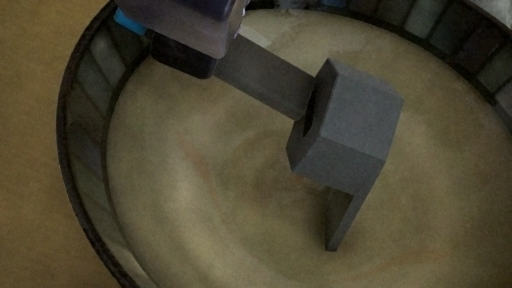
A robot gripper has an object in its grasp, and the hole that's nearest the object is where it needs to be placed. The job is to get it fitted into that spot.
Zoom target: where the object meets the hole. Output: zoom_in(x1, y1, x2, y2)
zoom_in(210, 10, 360, 160)
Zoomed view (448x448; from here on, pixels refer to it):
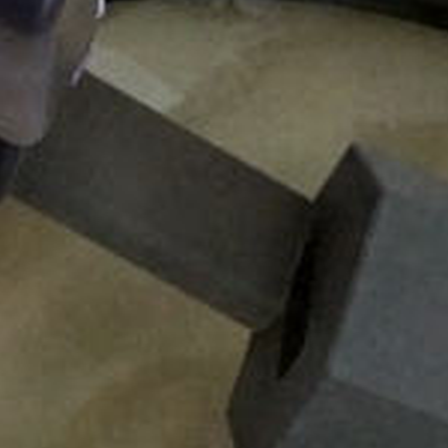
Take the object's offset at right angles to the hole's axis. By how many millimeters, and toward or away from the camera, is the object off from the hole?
3.6 mm away from the camera.
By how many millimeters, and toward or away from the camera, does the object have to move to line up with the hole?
3.6 mm toward the camera.
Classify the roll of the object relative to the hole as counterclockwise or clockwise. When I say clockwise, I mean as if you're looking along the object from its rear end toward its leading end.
clockwise
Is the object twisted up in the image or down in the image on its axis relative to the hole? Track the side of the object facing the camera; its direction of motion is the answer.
down
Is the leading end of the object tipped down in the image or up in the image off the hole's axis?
down
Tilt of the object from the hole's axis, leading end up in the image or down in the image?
down
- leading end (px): [289, 269]
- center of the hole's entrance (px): [297, 308]
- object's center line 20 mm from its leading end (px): [145, 187]
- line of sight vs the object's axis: 76°
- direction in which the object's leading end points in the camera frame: [0.86, 0.47, 0.20]
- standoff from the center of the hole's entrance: 1.8 mm
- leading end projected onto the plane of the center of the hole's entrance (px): [303, 274]
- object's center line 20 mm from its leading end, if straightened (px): [135, 208]
